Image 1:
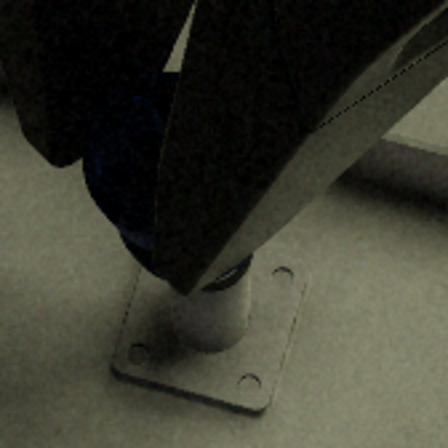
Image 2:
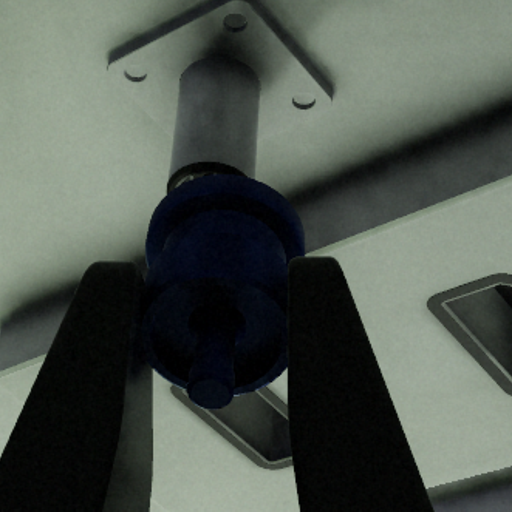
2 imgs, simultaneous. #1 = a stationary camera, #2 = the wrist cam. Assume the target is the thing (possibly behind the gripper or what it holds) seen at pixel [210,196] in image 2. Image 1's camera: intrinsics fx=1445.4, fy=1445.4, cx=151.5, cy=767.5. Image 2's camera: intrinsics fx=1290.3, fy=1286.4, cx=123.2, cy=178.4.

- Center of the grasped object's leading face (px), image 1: (196, 208)
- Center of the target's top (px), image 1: (209, 248)
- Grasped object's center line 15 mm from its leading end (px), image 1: (156, 150)
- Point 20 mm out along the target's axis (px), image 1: (207, 133)
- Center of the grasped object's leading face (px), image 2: (226, 238)
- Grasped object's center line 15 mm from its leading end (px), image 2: (215, 339)
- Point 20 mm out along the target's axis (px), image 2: (194, 370)
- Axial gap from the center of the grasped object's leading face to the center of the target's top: 5 mm
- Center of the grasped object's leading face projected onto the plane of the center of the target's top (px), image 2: (229, 196)
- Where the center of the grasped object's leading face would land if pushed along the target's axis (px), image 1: (197, 235)

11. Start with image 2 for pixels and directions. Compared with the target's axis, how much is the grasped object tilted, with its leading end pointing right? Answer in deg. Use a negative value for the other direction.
1

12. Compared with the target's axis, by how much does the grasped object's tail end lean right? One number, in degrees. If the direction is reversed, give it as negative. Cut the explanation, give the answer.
-1

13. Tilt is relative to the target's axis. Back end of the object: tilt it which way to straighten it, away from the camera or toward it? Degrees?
Away from the camera, 15°

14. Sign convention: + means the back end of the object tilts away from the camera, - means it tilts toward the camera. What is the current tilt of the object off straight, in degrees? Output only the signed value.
-15

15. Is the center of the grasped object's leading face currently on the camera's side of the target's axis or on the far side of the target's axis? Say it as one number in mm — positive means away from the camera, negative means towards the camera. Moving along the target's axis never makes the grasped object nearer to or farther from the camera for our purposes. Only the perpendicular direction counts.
0

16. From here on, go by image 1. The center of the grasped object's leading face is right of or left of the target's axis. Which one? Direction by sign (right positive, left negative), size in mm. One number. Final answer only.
-1

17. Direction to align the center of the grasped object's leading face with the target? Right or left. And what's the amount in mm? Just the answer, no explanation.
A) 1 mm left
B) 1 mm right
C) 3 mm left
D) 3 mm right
B
